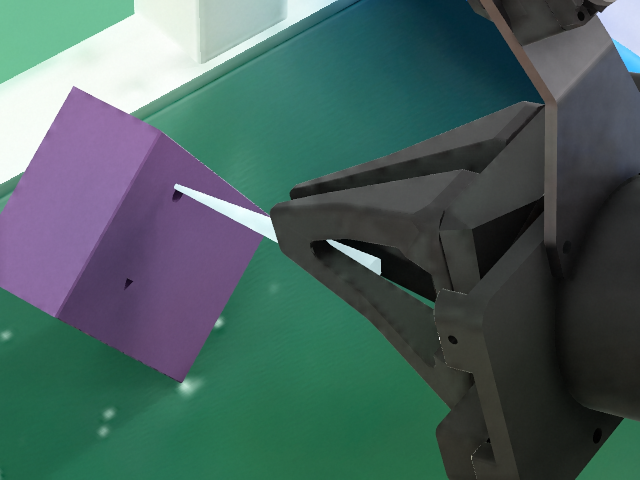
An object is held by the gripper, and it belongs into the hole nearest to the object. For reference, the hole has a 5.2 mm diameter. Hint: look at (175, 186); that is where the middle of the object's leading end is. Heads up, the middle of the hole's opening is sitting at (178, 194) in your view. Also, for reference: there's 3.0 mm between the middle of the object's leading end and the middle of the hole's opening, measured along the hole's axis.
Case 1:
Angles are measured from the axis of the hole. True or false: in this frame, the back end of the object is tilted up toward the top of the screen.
True
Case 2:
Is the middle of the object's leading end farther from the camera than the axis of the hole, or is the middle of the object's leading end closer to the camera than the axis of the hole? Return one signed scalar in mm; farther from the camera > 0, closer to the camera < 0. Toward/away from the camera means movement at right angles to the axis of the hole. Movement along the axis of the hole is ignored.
-9
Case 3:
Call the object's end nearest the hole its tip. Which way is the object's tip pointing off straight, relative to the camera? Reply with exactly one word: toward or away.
away
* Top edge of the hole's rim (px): (182, 185)
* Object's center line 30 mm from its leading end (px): (264, 225)
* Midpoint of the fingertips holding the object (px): (287, 218)
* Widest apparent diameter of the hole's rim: 19 px
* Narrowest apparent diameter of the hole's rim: 9 px
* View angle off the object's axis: 60 degrees
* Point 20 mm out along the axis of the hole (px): (235, 224)
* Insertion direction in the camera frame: [-0.82, -0.42, 0.40]
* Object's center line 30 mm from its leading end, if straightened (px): (264, 232)
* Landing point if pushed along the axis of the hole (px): (167, 181)
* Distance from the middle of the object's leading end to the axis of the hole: 9 mm
